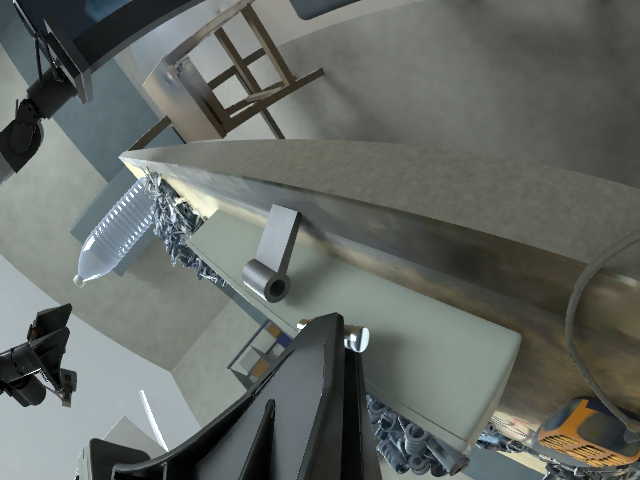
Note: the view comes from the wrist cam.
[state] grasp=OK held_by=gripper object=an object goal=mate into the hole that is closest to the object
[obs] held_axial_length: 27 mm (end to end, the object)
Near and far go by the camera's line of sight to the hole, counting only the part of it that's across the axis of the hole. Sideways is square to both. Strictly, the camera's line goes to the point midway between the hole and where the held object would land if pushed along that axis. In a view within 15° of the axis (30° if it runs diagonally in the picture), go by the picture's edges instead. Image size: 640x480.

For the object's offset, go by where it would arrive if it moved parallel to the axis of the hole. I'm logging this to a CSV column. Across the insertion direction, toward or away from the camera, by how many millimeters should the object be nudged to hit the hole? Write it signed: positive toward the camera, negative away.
-4.0
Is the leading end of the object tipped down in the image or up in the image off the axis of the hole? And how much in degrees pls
Down, 18°
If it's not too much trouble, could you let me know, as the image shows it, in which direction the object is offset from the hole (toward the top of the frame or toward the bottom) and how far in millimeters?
Toward the bottom of the frame, 7.2 mm
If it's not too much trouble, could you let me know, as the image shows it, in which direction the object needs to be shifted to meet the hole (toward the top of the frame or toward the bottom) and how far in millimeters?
Toward the top of the frame, 7.2 mm
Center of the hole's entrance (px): [277, 288]
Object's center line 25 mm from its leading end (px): [358, 338]
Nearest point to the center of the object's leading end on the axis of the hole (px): [317, 315]
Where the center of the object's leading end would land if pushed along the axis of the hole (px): [263, 297]
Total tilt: 19°
